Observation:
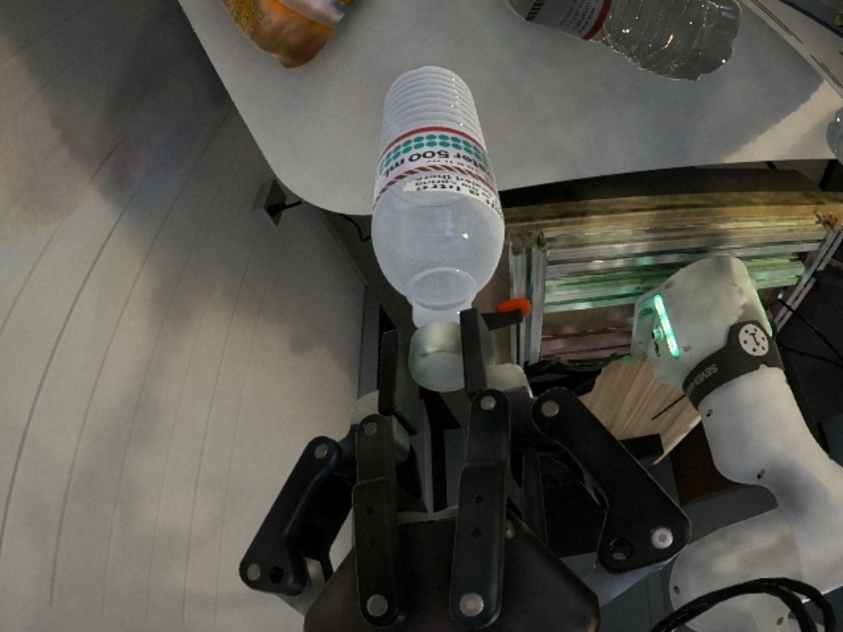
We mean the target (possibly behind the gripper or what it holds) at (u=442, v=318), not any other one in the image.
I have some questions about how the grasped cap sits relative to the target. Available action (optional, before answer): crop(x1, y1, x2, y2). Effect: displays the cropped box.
crop(380, 260, 520, 400)
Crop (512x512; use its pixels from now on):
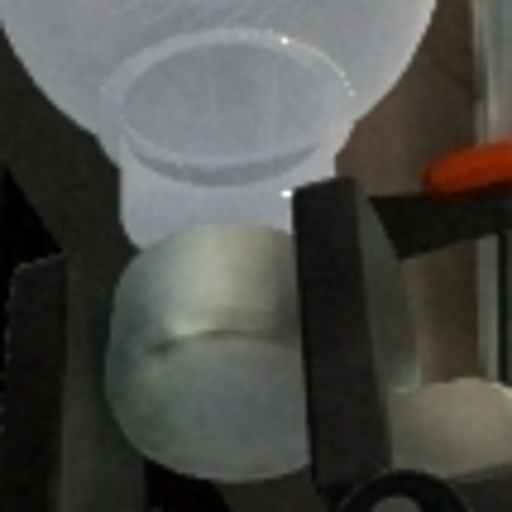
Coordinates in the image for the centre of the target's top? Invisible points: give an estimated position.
[230, 214]
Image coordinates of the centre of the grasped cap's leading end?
[236, 313]
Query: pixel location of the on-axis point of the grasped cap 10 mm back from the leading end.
[233, 380]
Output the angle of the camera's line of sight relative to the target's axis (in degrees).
55 degrees
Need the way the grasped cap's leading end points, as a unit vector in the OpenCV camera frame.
[0.06, -0.67, 0.74]
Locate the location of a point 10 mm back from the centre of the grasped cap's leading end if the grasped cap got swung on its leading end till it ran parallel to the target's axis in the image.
[240, 392]
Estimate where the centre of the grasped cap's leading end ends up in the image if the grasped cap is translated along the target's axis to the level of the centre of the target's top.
[232, 243]
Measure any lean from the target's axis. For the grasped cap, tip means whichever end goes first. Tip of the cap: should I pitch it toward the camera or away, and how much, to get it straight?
Toward, 13°
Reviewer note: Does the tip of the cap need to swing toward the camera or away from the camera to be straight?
The tip needs to swing 13° toward the camera.
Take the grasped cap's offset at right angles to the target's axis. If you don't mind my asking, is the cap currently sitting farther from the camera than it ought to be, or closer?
farther
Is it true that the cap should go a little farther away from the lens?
No
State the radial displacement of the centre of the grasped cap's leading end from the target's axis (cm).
0.57 cm
